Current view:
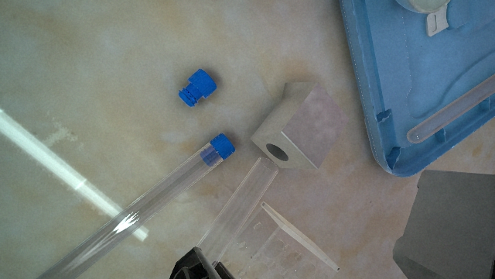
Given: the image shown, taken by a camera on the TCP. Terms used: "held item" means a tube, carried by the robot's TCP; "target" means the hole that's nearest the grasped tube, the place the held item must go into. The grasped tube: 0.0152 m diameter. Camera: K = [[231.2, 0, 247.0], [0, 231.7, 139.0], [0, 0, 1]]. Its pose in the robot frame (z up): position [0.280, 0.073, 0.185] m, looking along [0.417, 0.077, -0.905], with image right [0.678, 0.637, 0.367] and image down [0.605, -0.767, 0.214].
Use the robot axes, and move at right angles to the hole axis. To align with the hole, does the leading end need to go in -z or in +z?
+z
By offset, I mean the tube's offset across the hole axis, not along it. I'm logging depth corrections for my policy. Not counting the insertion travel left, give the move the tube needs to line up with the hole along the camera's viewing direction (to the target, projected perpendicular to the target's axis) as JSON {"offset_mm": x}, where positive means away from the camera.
{"offset_mm": -5.8}
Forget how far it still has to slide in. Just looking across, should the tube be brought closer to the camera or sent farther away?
closer
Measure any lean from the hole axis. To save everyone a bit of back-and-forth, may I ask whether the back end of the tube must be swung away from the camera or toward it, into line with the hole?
Away
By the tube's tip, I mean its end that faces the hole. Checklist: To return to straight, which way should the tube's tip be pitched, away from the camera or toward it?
The tip should be pitched 3° toward the camera.
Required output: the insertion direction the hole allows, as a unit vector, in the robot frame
[0.10, 0.96, -0.25]
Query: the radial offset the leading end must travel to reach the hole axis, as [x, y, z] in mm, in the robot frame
[-3.3, 1.5, 4.5]
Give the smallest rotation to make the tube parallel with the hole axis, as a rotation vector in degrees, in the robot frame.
[3, 0, 1]
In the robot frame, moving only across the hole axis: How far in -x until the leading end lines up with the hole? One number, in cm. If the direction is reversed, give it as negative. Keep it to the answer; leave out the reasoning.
+0.33
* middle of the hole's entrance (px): (277, 152)
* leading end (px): (268, 164)
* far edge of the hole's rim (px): (274, 156)
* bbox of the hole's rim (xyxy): [266, 143, 288, 161]
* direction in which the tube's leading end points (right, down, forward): [0.57, -0.73, 0.39]
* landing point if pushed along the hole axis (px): (275, 155)
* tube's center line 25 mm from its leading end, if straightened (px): (245, 196)
